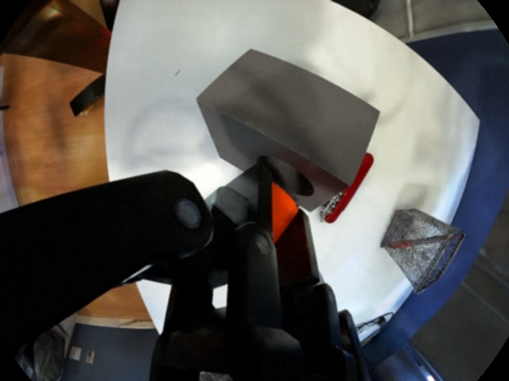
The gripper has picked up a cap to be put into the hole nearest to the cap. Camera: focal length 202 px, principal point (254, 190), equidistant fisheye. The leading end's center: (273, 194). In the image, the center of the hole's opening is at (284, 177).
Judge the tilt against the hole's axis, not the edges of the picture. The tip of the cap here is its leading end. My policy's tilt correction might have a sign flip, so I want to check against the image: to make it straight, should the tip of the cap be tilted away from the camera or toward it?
The tip should be tilted toward the camera.
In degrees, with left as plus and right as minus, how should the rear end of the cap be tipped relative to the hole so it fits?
-4.7°
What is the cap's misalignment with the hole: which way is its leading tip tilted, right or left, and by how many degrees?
Right, 4.7 degrees
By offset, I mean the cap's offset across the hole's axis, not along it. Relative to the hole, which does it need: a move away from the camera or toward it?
toward
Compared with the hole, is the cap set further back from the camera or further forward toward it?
Further back
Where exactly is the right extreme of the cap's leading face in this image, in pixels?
(297, 212)
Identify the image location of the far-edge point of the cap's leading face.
(269, 200)
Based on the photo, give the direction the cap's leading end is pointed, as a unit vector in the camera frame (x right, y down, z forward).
[0.61, -0.76, 0.24]
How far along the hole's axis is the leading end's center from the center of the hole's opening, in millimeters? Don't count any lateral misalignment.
6.4 mm
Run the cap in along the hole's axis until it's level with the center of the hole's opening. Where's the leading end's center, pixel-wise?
(280, 183)
